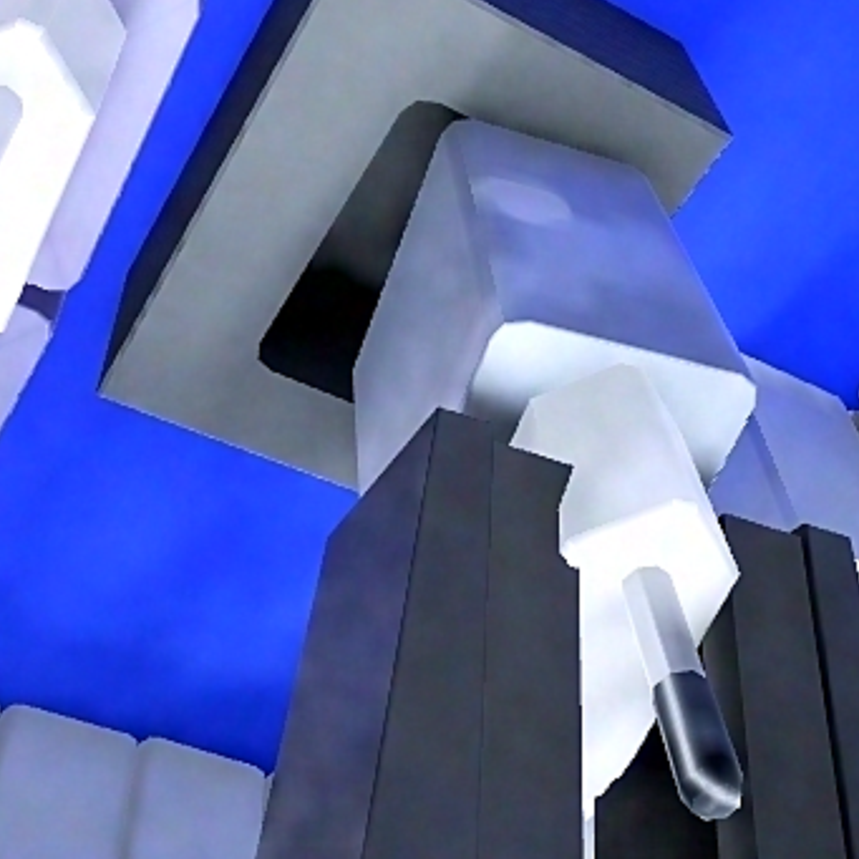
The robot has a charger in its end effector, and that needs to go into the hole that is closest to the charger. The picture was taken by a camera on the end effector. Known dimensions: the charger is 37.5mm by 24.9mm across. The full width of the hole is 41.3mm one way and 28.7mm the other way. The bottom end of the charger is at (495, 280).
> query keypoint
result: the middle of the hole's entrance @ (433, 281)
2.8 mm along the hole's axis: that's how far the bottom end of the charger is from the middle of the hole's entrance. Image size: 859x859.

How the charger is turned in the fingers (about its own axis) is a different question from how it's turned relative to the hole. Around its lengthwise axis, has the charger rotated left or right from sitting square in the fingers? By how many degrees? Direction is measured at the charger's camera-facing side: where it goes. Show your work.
Across its leading end, its midline runs from (394, 254) to (591, 305)
Square in the fingers, that would run from (398, 245) to (587, 314)
So it's rolled about 6° left
Answer: left, 6°
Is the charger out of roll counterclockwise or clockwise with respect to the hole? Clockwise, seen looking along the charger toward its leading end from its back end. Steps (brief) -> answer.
Across its leading end, its midline runs from (394, 254) to (591, 305)
Matched to the hole, that would run from (402, 238) to (583, 320)
So it's rolled about 11° counterclockwise
Answer: counterclockwise
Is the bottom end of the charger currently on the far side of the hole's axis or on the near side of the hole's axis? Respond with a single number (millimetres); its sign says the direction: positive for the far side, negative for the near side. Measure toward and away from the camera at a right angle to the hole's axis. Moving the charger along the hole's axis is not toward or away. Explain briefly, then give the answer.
Leading end at (495, 280), hole at (433, 281)
Gap along the axis ≈ 2.8 mm
Pushed straight in, it lands at (492, 267)
Its miss has a component of 5.8 px to the near side
Scale that way ≈ 7.01 px/mm
Offset = 5.8 / 7.01 = 0.8 mm
Answer: -0.8
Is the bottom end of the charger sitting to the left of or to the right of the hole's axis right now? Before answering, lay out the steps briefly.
Leading end at (495, 280), hole at (433, 281)
Gap along the axis ≈ 2.8 mm
Pushed straight in, it lands at (492, 267)
Its miss has a component of 60.5 px right
Scale that way ≈ 8.4 px/mm
Offset = 60.5 / 8.4 = 7.2 mm
Answer: right
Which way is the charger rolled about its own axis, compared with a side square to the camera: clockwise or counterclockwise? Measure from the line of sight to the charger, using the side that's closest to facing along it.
clockwise
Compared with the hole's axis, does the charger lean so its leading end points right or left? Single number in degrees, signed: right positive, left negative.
-2
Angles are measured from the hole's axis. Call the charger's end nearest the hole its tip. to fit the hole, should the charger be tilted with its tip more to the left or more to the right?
right
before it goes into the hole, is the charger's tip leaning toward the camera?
no
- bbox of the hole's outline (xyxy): [247, 90, 628, 442]
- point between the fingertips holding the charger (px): (585, 570)
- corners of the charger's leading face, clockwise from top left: (448, 109), (654, 169), (535, 428), (345, 385)
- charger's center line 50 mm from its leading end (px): (571, 581)
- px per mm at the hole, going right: 8.4
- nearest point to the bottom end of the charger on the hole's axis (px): (435, 295)
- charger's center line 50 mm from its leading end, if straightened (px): (553, 606)
